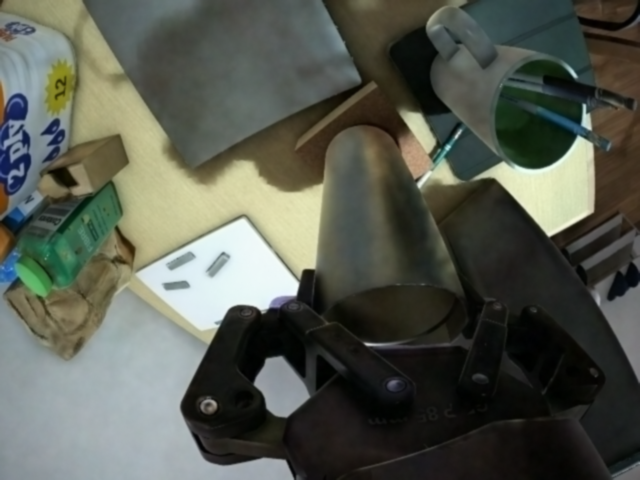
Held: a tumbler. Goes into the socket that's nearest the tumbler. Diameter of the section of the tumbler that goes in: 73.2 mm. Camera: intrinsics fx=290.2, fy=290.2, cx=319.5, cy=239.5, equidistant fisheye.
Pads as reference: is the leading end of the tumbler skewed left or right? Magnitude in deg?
1° left

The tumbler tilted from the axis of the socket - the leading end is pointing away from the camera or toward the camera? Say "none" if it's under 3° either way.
none

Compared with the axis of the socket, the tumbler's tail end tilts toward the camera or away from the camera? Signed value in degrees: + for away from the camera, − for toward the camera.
2

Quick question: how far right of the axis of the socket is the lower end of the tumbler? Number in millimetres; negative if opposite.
-4.9

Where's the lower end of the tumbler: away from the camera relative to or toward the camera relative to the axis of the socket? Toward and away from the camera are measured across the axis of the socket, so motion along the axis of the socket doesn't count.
Toward

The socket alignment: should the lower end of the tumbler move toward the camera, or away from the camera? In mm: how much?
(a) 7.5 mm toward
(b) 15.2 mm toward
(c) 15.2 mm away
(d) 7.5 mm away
d

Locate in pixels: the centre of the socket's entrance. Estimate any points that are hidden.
[366, 156]

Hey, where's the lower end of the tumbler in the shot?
[362, 159]

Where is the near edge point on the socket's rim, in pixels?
[359, 123]

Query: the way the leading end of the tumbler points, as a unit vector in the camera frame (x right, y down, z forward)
[0.04, -0.66, 0.75]

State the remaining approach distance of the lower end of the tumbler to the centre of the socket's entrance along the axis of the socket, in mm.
Hard to tell from this far: about 16 to 49 mm. A closer look would settle it.

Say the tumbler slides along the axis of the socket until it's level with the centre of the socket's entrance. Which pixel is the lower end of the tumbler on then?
[360, 150]
